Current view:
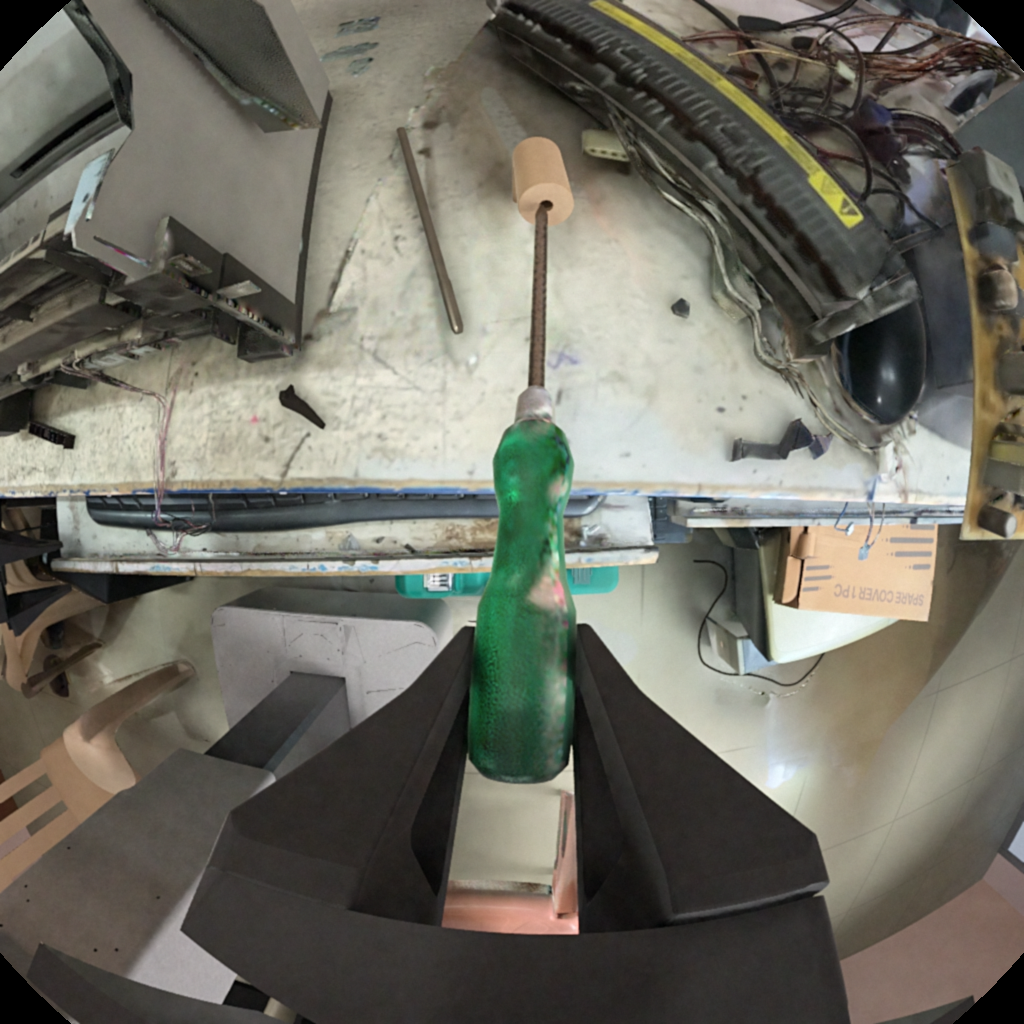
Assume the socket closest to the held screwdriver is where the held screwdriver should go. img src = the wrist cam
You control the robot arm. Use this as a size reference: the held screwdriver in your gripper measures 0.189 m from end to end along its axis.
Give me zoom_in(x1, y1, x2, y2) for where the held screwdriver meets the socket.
zoom_in(500, 160, 600, 260)
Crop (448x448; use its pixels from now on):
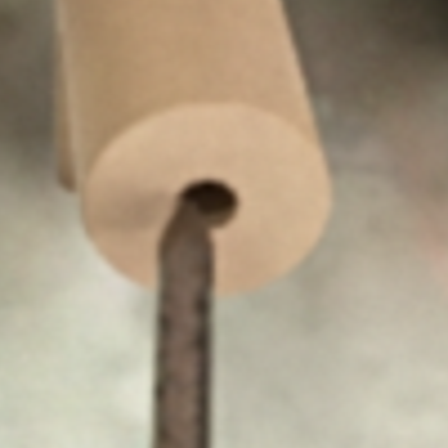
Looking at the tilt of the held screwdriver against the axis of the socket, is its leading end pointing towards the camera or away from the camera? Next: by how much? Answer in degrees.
0.0 degrees
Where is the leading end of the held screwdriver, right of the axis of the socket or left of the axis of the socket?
Left
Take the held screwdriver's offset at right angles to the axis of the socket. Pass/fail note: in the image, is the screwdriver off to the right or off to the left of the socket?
Off to the left
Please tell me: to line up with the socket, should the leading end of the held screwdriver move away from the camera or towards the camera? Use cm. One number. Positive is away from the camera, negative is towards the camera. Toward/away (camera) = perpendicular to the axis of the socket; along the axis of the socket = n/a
0.07
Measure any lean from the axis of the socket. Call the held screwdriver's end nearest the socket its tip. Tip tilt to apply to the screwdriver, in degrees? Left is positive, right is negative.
+5.8°
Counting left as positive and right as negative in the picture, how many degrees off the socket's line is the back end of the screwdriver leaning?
5.8°
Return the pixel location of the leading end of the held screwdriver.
(186, 206)
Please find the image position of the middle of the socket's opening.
(206, 205)
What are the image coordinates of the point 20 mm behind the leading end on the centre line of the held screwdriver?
(184, 338)
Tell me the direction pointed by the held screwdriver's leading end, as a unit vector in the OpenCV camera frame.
[0.05, -0.95, 0.31]
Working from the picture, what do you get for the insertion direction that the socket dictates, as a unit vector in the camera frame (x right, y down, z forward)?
[-0.05, -0.94, 0.33]
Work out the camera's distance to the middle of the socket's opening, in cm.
19.5 cm
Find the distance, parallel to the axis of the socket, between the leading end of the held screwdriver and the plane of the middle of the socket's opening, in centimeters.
0.09 cm
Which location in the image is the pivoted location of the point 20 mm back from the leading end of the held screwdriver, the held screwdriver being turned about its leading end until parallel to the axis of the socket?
(208, 335)
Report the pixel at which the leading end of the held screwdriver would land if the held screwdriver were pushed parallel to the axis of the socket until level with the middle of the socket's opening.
(186, 201)
